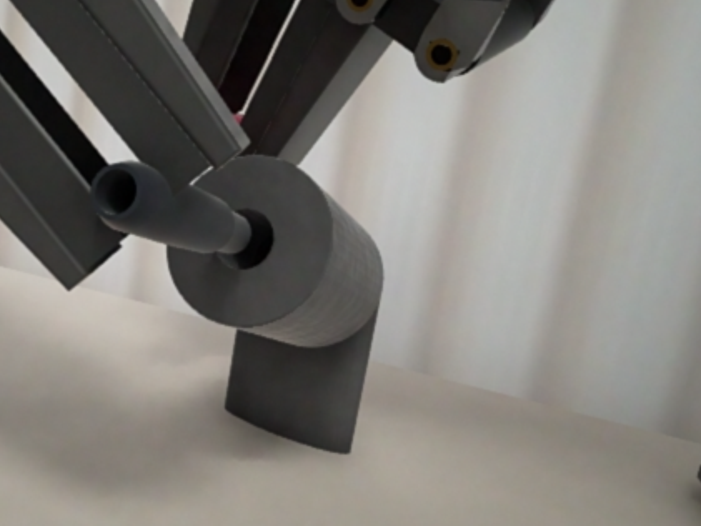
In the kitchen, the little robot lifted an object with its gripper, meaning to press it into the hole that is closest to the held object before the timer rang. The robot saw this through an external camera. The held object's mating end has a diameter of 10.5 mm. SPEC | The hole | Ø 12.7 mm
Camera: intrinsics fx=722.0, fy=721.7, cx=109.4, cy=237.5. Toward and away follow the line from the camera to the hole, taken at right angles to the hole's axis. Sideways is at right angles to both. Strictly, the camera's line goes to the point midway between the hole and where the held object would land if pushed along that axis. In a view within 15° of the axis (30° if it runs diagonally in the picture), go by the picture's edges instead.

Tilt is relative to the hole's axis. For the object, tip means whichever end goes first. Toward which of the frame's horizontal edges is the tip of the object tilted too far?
Toward the top edge

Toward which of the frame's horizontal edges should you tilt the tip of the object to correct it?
Toward the bottom edge

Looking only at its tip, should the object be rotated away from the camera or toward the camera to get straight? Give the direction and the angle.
Toward the camera, 6.4°

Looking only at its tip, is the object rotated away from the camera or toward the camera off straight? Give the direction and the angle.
Away from the camera, 6.4°
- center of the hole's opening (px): [243, 238]
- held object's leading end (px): [231, 233]
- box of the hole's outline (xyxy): [214, 208, 273, 269]
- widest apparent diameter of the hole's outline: 63 px
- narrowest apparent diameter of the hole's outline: 57 px
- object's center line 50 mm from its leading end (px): [116, 191]
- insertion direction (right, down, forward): [0.52, 0.21, 0.83]
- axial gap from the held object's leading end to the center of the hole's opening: 5 mm
